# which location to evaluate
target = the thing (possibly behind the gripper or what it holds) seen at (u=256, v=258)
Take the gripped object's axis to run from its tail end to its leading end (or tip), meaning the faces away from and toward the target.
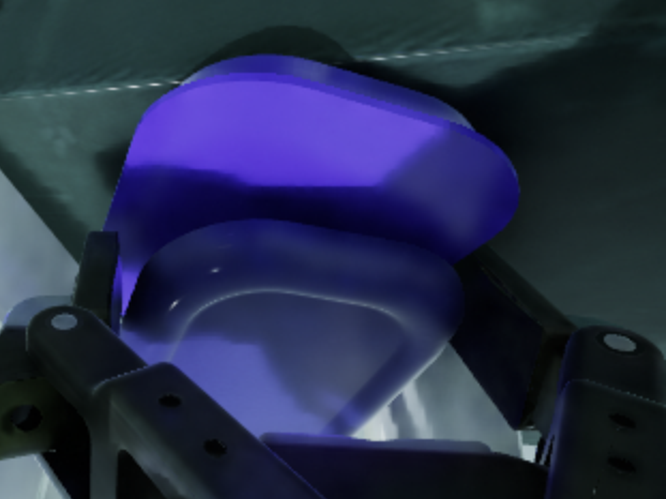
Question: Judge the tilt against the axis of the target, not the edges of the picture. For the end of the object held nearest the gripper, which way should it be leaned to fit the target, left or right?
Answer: left
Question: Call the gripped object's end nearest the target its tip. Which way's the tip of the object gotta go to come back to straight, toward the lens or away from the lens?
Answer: Toward
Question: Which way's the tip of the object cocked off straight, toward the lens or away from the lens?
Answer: Away
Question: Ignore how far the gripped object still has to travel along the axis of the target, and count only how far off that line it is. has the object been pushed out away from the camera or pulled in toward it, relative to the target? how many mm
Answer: pushed out away from the camera, 29 mm
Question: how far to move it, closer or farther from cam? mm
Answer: closer, 29 mm
